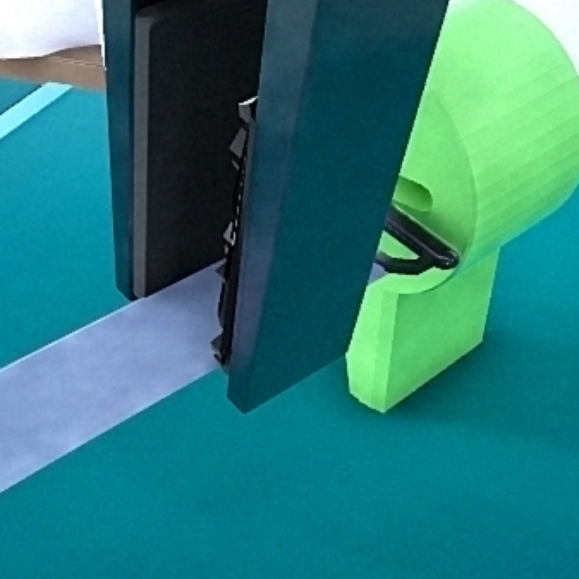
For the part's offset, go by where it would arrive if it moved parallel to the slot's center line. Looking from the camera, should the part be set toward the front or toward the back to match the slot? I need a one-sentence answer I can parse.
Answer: It should be set toward the back.
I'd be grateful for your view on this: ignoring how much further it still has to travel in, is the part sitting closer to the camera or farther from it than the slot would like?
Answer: closer
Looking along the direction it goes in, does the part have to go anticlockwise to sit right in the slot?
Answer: Yes
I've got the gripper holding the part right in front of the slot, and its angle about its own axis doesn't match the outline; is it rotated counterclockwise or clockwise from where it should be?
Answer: It's rotated 13.3° clockwise from where it should be.
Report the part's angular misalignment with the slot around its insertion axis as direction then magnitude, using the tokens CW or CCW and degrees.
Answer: CW 13.3
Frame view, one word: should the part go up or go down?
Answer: up
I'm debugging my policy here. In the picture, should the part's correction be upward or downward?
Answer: Upward
